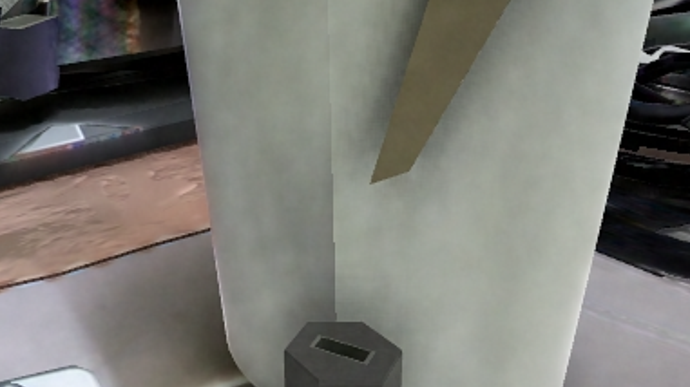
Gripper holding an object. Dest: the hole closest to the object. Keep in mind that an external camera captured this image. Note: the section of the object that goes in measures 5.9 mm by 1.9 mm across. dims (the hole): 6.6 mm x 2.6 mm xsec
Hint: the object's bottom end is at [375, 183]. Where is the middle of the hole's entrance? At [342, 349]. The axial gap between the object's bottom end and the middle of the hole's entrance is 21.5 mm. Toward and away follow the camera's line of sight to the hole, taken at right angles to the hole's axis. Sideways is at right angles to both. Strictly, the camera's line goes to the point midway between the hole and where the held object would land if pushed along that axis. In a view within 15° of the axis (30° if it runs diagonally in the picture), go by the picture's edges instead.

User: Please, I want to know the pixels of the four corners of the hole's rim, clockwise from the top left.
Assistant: [321, 336], [370, 351], [363, 362], [314, 346]
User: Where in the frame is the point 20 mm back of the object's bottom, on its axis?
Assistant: [447, 46]
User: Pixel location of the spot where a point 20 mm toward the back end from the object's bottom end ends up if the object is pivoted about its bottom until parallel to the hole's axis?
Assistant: [378, 30]
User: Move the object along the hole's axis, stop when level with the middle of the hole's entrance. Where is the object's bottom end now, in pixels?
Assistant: [372, 324]
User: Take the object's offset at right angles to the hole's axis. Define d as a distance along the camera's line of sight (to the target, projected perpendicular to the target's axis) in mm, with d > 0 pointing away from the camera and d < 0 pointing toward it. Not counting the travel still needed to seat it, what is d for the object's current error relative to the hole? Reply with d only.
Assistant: 6.6
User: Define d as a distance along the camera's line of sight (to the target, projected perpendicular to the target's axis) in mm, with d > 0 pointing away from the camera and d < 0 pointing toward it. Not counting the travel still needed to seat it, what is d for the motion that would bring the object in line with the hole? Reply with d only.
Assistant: -6.6
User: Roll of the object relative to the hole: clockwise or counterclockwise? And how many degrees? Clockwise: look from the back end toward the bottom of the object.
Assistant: counterclockwise, 3.6°
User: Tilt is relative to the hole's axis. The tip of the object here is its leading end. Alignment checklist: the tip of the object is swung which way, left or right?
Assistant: left
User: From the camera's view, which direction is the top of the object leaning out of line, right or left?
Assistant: Right
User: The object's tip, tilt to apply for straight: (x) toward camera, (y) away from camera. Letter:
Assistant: x
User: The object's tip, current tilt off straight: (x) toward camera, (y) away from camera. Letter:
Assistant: y
